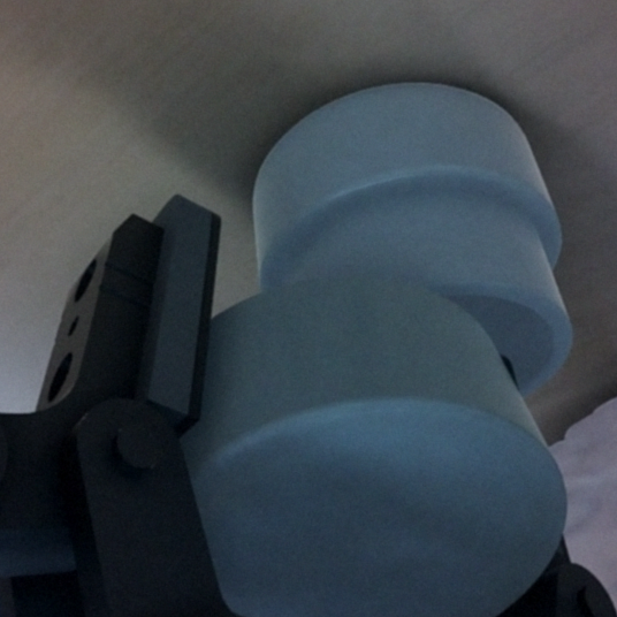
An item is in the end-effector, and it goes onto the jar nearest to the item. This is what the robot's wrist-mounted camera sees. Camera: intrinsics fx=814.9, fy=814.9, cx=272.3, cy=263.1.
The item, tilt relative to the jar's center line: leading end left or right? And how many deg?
left, 5.8°
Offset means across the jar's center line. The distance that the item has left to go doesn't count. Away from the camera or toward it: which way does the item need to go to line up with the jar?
away
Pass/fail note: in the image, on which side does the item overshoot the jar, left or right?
Left
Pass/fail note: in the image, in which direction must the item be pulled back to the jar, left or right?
Right
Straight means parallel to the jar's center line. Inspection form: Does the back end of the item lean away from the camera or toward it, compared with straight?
The back end leans 15.8° toward the camera.
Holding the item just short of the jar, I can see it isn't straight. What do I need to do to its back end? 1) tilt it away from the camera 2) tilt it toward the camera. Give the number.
1
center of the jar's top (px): (431, 367)
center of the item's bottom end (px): (325, 423)
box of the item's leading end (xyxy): [141, 275, 503, 539]
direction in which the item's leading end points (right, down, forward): [-0.12, -0.57, 0.81]
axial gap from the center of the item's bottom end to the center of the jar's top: 9.8 mm
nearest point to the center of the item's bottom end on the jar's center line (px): (444, 424)
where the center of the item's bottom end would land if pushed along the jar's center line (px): (317, 366)
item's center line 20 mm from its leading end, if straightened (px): (343, 561)
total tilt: 16.8°
